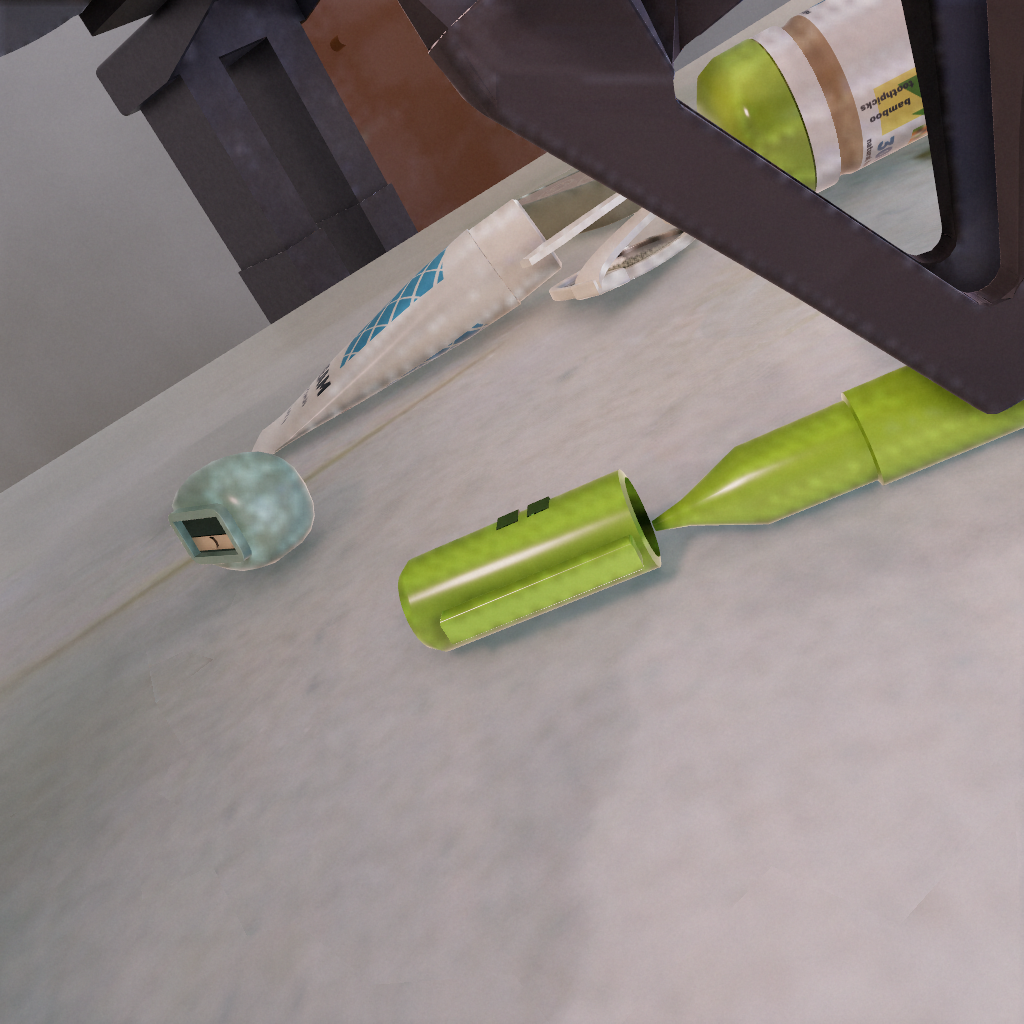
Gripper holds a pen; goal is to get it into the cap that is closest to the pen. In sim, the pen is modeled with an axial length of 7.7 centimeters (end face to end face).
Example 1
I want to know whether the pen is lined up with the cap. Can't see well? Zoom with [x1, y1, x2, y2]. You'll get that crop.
[580, 410, 830, 660]
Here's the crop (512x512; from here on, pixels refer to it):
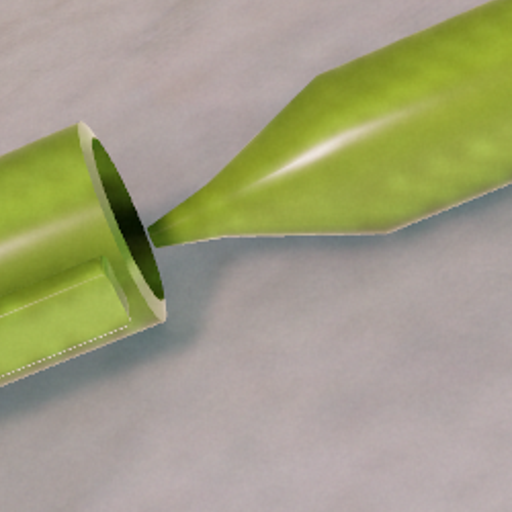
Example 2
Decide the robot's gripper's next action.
It's lined up and straight, so guide it straight in.
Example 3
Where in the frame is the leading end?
[151, 238]
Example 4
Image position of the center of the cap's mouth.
[127, 218]
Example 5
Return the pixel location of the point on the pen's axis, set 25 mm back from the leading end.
[491, 95]
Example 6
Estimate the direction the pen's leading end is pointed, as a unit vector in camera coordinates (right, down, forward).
[-0.89, 0.39, 0.25]
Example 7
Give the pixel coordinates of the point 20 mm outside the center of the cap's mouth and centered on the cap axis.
[397, 106]
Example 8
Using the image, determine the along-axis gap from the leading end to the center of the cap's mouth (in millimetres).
0.9 mm
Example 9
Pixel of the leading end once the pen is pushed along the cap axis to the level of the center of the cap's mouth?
[139, 243]
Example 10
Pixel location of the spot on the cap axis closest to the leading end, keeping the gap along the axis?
[139, 213]
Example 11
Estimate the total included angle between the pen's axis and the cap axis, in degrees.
0°
